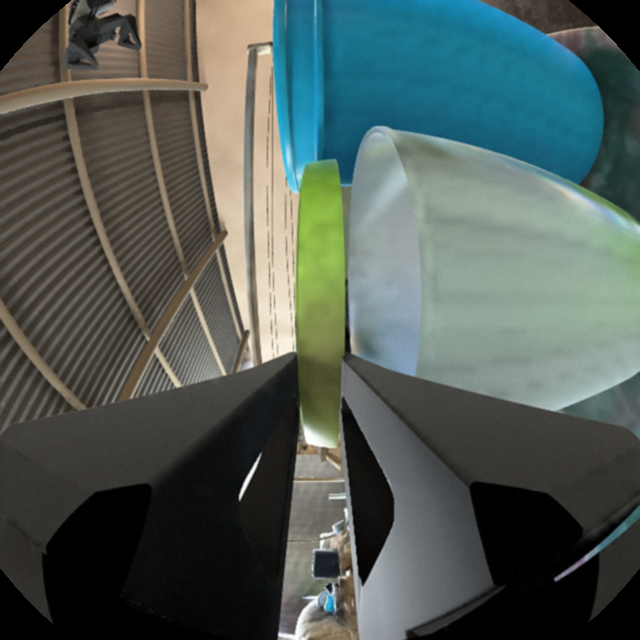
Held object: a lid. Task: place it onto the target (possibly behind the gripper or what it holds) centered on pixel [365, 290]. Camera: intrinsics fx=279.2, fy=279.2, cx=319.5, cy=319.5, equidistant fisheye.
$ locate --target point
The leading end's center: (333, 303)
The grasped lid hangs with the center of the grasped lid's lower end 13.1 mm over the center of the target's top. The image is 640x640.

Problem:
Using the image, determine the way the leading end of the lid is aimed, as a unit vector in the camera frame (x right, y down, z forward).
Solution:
[1.00, 0.00, 0.00]

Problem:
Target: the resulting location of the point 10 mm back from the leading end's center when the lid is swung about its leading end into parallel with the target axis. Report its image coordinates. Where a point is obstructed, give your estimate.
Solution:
(313, 304)

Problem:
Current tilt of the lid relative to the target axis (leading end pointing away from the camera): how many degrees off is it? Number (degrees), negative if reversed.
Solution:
-1

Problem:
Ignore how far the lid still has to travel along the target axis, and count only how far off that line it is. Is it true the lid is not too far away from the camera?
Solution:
No

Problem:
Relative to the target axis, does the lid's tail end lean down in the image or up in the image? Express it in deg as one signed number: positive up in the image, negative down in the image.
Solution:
1
